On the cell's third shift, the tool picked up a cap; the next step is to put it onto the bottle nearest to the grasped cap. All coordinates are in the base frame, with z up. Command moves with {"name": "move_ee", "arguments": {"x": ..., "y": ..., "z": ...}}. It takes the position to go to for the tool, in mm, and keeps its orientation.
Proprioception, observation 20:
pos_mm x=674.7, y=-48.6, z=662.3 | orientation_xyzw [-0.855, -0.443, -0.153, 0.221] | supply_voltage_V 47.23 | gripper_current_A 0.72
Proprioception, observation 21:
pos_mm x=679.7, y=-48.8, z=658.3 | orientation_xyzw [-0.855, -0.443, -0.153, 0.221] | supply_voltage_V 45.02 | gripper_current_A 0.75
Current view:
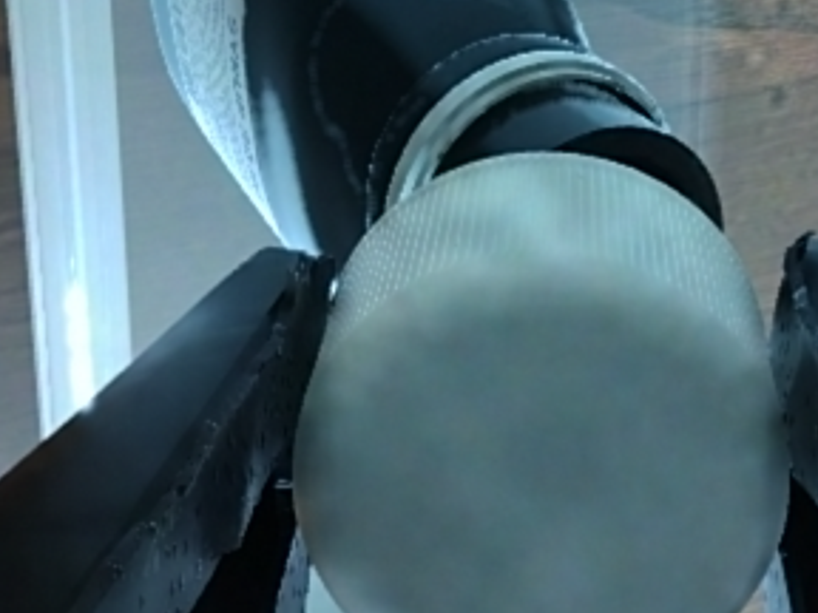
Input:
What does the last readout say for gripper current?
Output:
0.75 A
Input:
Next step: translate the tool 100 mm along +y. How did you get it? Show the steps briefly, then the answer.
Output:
Now at x=679.7, y=-48.8, z=658.3
Move by x=0.0, y=100.0, z=0.0
x: 679.7 + 0.0 = 679.7
y: -48.8 + 100.0 = 51.2
z: 658.3 + 0.0 = 658.3
Answer: {"name": "move_ee", "arguments": {"x": 679.7, "y": 51.2, "z": 658.3}}
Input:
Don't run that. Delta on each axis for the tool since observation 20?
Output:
x=5.0, y=-0.2, z=-4.0
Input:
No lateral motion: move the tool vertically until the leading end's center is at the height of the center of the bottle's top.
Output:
{"name": "move_ee", "arguments": {"x": 679.7, "y": -48.8, "z": 640.3}}
